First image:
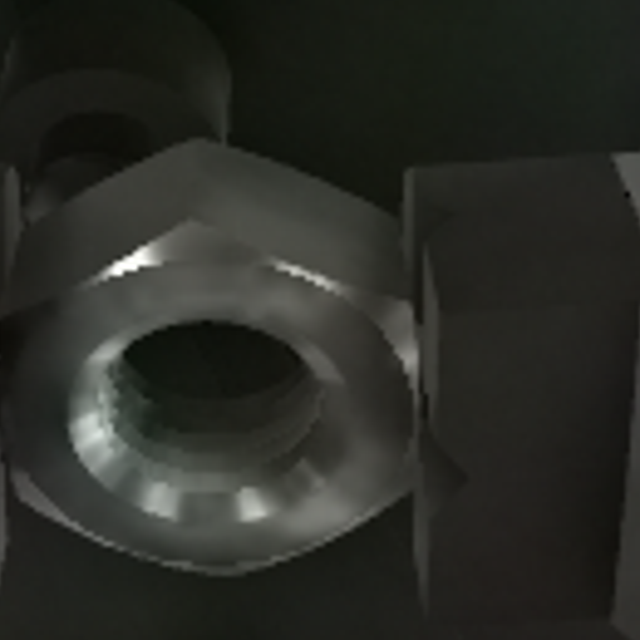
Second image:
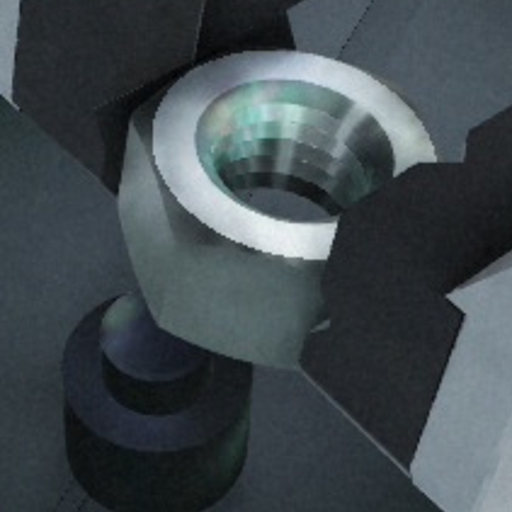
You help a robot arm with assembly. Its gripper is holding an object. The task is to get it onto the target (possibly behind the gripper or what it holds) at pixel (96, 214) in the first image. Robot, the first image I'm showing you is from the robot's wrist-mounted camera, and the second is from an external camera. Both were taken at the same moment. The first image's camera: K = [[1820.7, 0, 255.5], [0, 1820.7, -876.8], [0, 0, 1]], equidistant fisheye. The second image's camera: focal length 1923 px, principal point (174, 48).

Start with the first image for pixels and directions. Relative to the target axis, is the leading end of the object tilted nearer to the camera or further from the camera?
further
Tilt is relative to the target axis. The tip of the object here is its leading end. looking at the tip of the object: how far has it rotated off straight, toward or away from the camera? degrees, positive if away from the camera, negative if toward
+8.1°
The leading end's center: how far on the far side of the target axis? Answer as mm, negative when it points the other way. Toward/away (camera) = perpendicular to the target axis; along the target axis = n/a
-4.4
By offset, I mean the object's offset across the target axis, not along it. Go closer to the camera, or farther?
Farther.
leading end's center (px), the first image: (213, 310)
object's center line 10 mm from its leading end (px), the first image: (209, 418)
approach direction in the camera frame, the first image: [0.01, -0.05, 1.00]
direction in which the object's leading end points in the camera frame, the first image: [0.00, 0.09, 1.00]
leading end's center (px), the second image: (269, 255)
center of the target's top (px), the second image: (157, 329)
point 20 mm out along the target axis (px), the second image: (158, 154)
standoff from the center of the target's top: 13.0 mm
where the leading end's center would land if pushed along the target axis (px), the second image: (261, 363)
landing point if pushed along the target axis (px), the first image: (220, 167)
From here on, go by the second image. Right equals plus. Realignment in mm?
-7.6 mm
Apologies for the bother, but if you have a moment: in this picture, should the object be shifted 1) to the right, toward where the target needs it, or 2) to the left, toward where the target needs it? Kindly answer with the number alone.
2
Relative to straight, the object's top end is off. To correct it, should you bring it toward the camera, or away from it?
toward
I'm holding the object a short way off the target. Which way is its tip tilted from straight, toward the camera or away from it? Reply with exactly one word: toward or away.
toward
